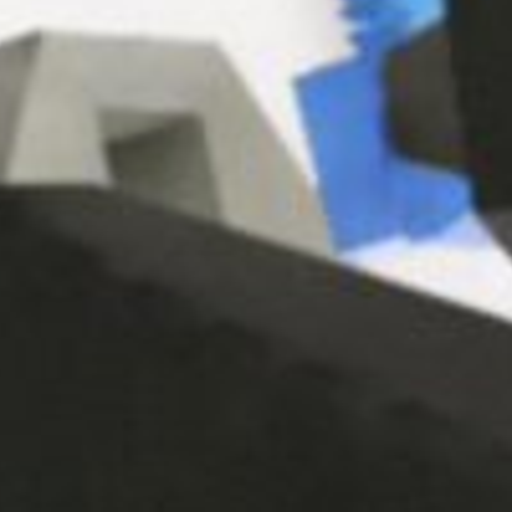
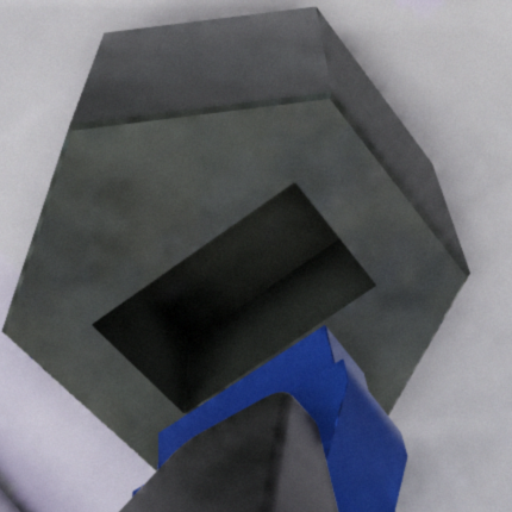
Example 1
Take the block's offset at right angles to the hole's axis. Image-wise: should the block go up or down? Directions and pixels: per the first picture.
Down
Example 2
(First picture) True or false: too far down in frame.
False
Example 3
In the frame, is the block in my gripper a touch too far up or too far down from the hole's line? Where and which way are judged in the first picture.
up
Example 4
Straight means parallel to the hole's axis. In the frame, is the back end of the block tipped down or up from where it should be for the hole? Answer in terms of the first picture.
up
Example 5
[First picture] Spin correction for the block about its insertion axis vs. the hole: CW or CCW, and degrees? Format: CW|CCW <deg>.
CCW 2
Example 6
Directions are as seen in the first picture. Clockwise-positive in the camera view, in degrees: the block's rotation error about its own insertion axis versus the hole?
2°
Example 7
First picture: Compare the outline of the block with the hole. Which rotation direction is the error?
Clockwise
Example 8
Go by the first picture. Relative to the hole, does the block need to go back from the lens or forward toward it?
Forward toward the lens, 1.3 mm.
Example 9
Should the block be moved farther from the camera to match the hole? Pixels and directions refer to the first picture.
No
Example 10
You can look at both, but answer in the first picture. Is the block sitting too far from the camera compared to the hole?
Yes
